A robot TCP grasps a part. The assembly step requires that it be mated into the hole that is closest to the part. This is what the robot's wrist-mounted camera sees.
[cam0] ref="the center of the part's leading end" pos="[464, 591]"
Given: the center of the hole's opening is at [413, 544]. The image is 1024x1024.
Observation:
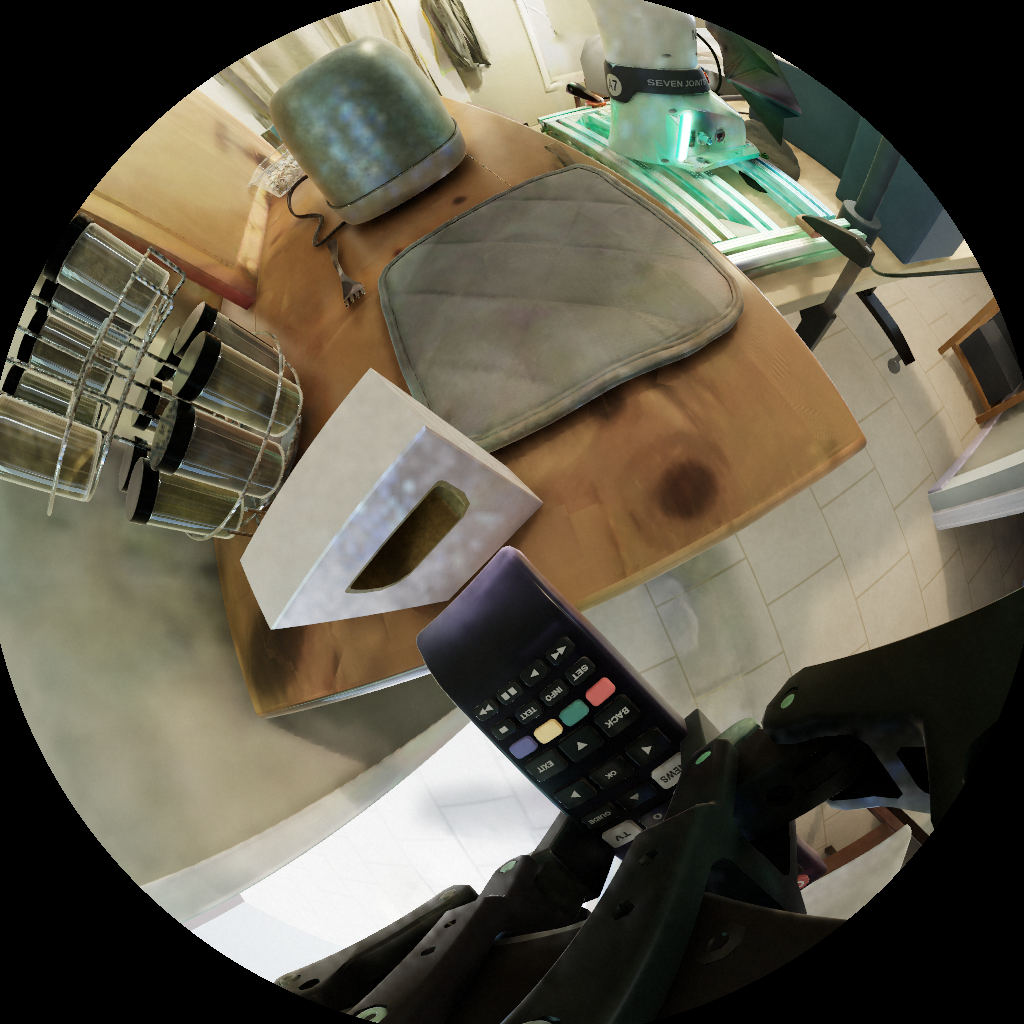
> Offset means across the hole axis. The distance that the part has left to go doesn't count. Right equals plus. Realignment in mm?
-3.4 mm

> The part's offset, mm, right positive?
3.4 mm

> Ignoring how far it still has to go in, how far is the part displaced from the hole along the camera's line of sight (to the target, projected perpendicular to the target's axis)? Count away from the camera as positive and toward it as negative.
+2.1 mm

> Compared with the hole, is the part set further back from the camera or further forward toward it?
Further back

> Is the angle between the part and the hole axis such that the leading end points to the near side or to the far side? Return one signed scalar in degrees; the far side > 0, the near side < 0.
0

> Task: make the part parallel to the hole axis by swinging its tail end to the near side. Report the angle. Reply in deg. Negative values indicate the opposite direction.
0

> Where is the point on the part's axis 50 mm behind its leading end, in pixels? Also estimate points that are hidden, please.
[574, 712]

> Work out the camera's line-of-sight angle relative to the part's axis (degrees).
77°

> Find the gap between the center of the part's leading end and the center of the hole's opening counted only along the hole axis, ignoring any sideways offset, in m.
0.0221 m

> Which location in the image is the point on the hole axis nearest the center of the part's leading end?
[455, 596]

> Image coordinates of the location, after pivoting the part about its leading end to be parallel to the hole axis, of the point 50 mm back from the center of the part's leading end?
[574, 712]

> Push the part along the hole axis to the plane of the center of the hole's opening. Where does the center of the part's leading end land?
[422, 539]

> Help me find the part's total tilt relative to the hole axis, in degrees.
0°
